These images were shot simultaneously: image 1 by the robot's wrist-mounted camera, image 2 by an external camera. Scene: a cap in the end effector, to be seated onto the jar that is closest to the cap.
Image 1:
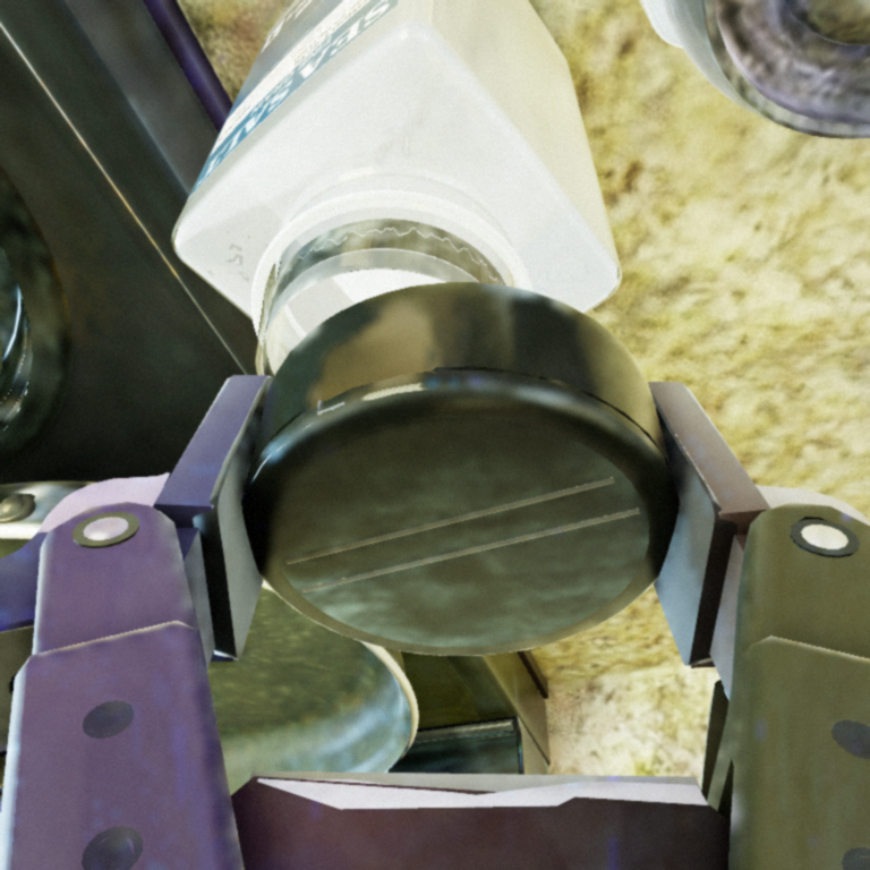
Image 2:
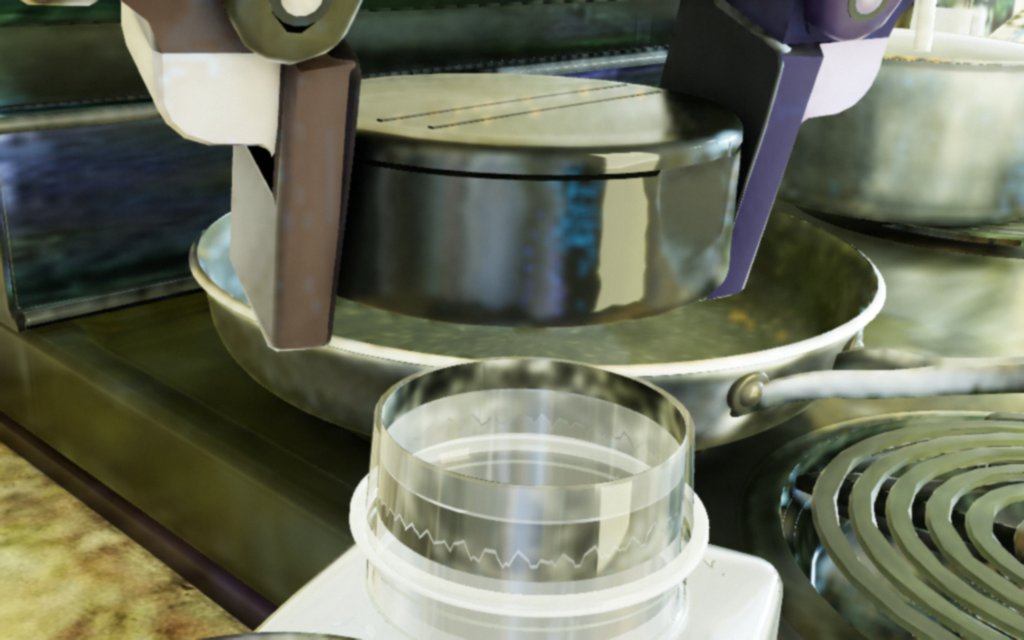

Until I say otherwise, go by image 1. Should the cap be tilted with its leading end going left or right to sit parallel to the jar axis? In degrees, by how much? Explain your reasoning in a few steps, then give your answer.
Leading end at (458, 440)
10 mm back along its center line: (458, 493)
If it were straight, that would be at (458, 493)
The difference has a component of 0.6 px right
At about 7.47 px/mm, that's 0.6 / 7.47 = 0.1 mm
Its rear end leans asin(0.1 / 10) = 1° that way, so its leading end points left
Answer: Right, 1°

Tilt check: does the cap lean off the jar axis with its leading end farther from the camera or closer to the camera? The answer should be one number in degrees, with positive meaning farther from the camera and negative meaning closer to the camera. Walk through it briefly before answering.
If it were straight, the cap would be seen about 46° from end-on
It's seen about 46° from end-on
Its rear end leans 46 - 46 = 0°
Answer: 0

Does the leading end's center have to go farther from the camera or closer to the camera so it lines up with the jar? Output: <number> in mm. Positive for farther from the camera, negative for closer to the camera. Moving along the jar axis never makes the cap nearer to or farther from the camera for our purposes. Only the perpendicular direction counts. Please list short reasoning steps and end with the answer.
Image 1: leading end at (458, 440), jar at (388, 375)
Image 2: leading end at (511, 255), jar at (534, 414)
Let g be the gap along the axis, d the offset away from image 1's camera, and s the offset to the right in image 1
s ≈ 11.6 mm
In image 1 it looks 8.2 mm out along the axis: 0.66 g + 0.75 d - 0.05 s = 8.2
In image 2 it looks 20.2 mm out along the axis: 0.91 g + 0.37 d - 0.18 s = 20.2
Solving: g = 30.7 mm, d = -15.3 mm
Answer: 15.3
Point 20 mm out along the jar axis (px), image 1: (381, 455)
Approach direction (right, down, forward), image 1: [0.02, -0.71, 0.70]
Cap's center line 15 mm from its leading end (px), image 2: (515, 138)
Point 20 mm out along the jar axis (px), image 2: (540, 289)
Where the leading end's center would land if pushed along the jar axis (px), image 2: (502, 469)
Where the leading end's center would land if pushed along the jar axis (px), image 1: (458, 312)

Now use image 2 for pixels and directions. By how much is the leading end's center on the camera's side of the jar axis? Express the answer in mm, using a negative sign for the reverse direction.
18.5

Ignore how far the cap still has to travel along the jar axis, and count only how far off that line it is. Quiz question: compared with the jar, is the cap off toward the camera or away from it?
Toward it

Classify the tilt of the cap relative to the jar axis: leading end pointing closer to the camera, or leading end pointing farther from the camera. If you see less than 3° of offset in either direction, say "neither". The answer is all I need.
neither

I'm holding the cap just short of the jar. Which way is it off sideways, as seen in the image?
Left.

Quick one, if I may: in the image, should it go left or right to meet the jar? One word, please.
right
